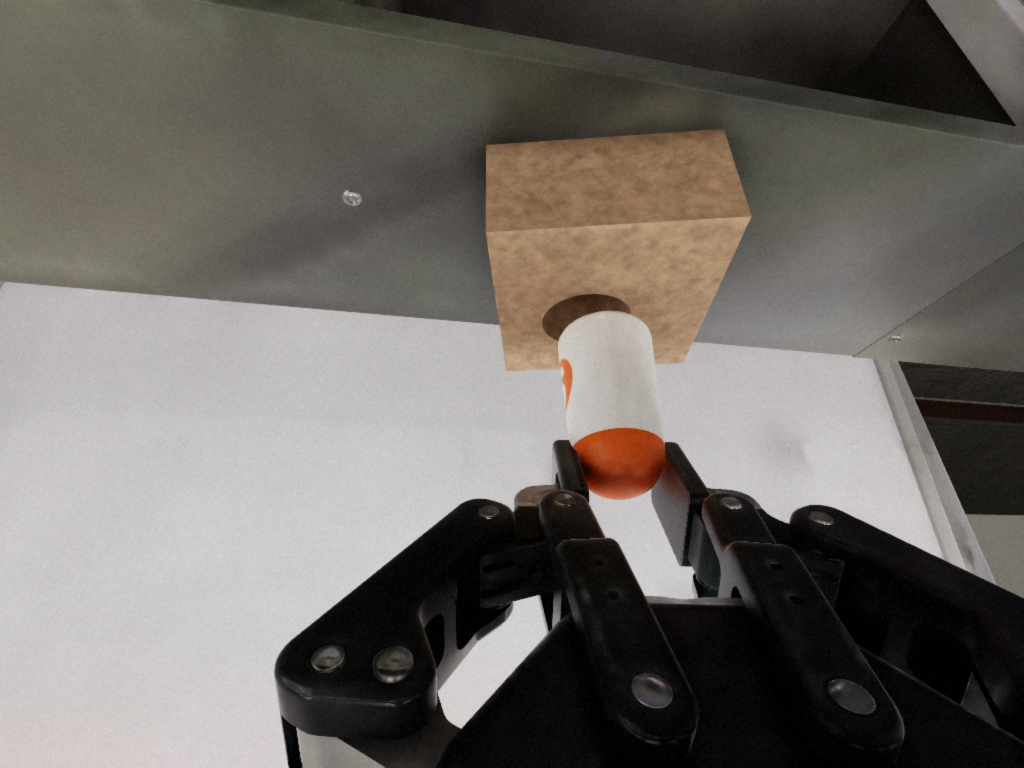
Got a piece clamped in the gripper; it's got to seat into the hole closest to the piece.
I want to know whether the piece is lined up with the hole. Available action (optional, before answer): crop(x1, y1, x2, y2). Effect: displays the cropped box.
crop(450, 190, 810, 550)
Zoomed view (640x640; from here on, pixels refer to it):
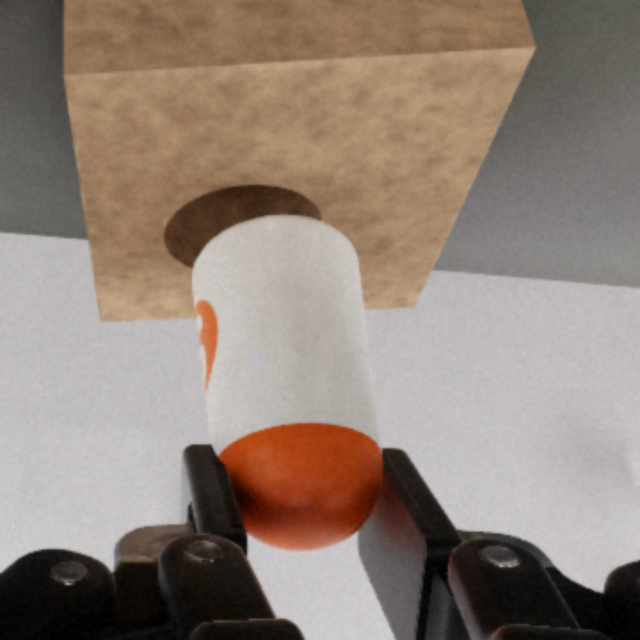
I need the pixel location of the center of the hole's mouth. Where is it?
(242, 233)
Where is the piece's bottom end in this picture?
(272, 265)
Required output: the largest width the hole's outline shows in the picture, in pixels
159 px
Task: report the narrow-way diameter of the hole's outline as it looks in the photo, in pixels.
88 px
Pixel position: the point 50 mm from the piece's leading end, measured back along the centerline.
(299, 483)
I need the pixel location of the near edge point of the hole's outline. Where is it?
(236, 186)
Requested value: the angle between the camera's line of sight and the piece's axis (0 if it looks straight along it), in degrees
49.6 deg
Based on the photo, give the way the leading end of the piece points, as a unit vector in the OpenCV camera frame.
[0.01, -0.81, 0.59]
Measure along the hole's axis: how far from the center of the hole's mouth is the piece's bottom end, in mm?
12.7 mm
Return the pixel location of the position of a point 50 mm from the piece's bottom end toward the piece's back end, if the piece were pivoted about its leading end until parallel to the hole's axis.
(300, 499)
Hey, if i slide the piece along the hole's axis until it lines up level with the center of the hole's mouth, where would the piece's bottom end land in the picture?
(266, 214)
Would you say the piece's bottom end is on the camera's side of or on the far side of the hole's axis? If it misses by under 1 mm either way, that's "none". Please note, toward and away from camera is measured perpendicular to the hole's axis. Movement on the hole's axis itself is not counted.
camera's side
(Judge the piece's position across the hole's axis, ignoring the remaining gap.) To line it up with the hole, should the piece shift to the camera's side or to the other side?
the other side
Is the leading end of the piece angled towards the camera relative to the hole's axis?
no
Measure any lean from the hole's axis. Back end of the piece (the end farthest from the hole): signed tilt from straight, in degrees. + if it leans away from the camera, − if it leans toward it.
-8.7°
